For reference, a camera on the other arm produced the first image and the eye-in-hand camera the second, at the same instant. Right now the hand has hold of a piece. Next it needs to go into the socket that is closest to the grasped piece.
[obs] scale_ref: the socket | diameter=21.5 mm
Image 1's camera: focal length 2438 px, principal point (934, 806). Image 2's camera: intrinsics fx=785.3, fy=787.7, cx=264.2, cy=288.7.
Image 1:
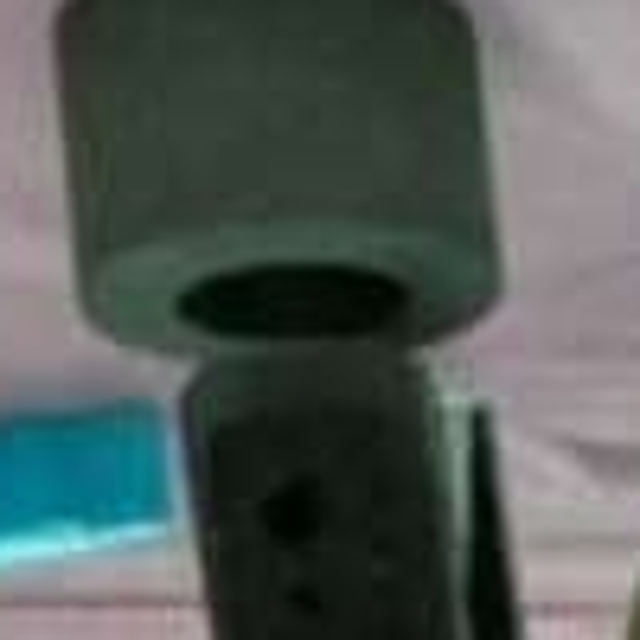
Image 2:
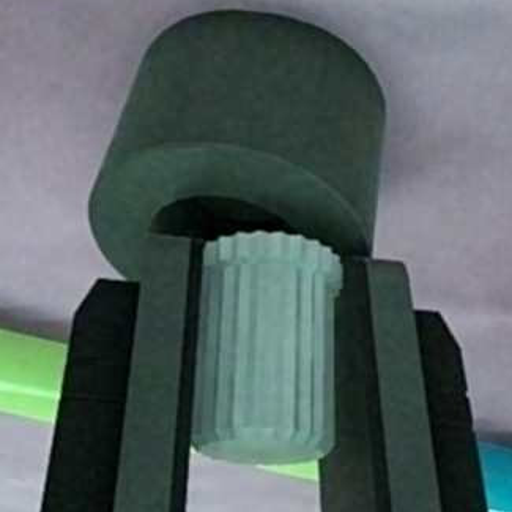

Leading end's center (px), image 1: (382, 368)
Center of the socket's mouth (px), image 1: (295, 303)
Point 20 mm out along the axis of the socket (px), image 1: (316, 512)
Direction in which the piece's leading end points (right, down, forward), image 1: [0.03, -1.00, -0.05]
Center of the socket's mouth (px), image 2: (227, 249)
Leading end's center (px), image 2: (267, 265)
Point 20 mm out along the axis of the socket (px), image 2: (196, 380)
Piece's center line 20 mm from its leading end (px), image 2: (261, 424)
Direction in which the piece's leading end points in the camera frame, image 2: [0.03, -0.92, 0.40]
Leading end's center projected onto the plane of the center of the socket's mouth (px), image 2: (273, 231)
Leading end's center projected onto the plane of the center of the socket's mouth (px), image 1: (376, 312)

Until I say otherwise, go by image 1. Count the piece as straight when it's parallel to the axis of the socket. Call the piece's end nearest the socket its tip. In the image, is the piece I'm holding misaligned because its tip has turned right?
Yes

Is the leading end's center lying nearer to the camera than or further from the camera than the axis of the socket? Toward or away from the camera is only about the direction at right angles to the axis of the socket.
Further

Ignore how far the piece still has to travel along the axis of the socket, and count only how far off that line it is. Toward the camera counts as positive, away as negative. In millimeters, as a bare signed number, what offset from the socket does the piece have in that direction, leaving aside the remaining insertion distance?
-4

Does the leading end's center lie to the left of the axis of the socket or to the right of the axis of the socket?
Right

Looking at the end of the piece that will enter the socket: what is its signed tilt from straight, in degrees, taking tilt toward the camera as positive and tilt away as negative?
11.3°

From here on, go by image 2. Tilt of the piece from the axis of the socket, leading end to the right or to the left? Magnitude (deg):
Left, 8.9 degrees

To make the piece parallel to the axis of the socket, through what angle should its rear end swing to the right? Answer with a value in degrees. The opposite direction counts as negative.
-8.9
